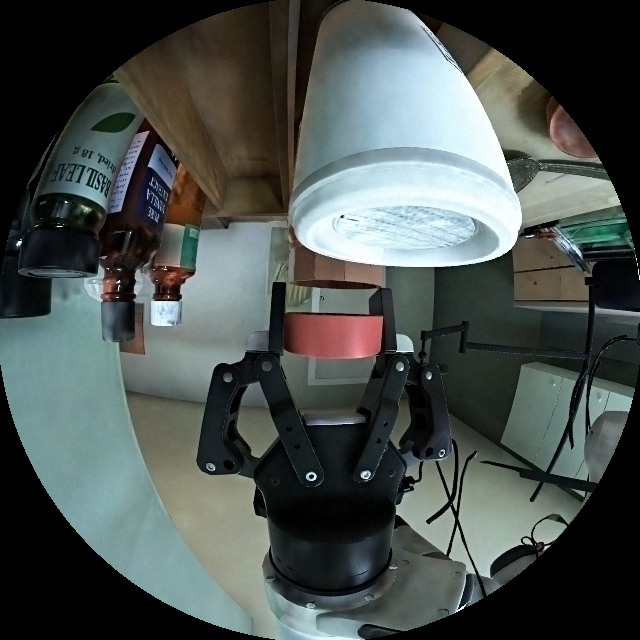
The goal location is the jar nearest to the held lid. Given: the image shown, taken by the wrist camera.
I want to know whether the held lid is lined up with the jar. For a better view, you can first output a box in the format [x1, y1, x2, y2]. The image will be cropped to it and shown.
[230, 200, 420, 390]
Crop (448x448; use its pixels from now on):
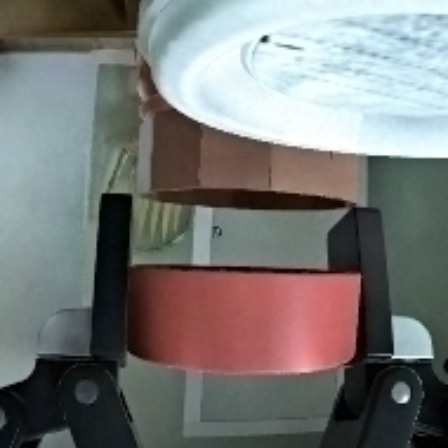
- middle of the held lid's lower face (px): (241, 268)
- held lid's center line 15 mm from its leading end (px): (239, 331)
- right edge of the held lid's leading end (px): (359, 272)
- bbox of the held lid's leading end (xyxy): [121, 264, 361, 273]
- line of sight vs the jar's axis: 85°
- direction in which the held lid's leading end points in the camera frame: [0.03, -1.00, -0.05]
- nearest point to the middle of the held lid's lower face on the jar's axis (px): (244, 269)
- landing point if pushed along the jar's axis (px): (244, 202)

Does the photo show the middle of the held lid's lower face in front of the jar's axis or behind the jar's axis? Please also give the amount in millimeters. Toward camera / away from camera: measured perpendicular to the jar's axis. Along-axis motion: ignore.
Unclear from this view: probably between 10.0 mm in front and 14.0 mm behind. I'd look again from closer, or from another side.

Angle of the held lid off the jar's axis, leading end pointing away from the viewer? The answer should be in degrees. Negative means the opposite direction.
+1

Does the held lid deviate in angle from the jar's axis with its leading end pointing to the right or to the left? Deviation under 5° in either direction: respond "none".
none
